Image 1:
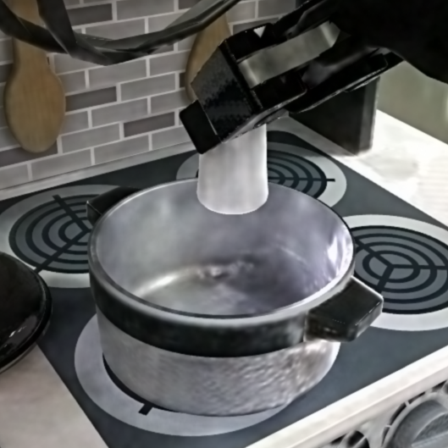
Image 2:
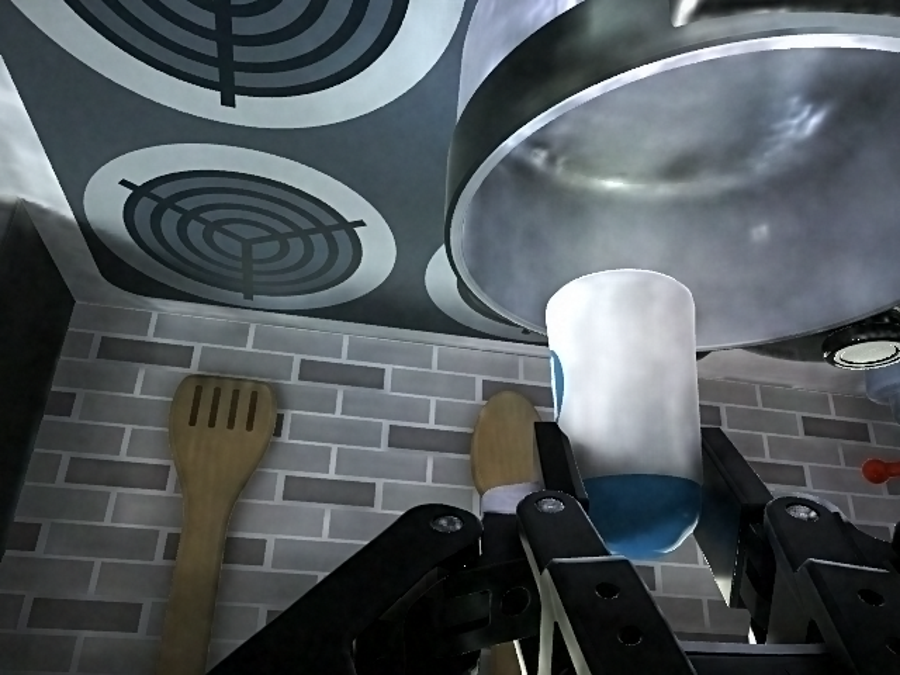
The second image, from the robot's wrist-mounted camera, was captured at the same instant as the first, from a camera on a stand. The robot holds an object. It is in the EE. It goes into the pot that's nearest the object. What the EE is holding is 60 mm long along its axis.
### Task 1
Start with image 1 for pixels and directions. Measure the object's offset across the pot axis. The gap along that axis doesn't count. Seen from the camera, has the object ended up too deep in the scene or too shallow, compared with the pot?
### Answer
Too deep
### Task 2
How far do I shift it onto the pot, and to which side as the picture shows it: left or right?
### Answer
4.2 mm to the left
